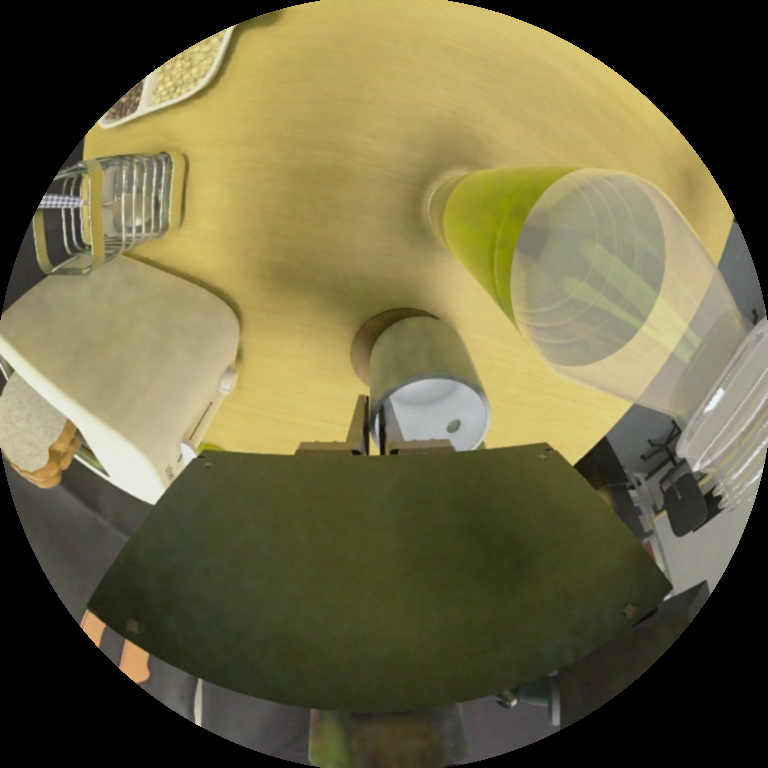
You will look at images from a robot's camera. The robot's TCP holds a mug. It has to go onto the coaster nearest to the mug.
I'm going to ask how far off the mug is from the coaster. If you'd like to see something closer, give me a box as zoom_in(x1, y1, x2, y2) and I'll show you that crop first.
zoom_in(310, 270, 550, 510)
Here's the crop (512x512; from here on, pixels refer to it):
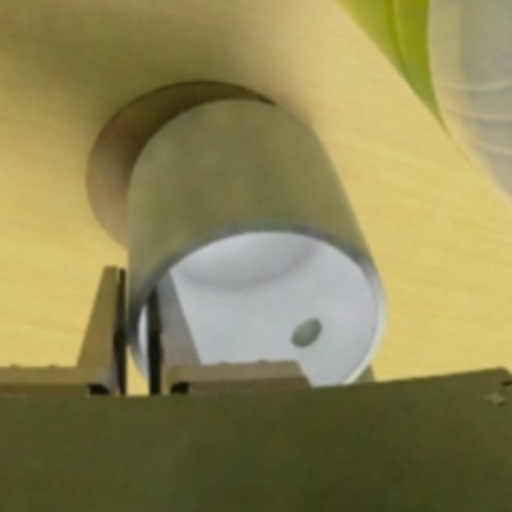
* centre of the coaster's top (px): (200, 187)
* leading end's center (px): (234, 199)
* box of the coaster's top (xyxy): [86, 83, 312, 270]
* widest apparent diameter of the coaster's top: 227 px
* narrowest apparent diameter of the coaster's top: 186 px
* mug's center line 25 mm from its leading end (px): (239, 228)
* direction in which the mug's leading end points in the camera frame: [0.03, -0.52, 0.85]
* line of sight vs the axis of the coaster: 36 deg
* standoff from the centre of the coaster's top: 12 mm
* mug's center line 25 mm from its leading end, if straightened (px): (240, 237)
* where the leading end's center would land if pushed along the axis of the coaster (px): (231, 183)
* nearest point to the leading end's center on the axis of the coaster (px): (202, 203)

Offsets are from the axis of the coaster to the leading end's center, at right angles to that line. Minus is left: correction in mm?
-14 mm

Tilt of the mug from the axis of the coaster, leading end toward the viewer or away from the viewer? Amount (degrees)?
10 deg away

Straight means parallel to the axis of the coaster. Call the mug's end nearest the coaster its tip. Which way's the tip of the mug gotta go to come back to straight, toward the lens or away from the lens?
Toward
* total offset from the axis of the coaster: 14 mm
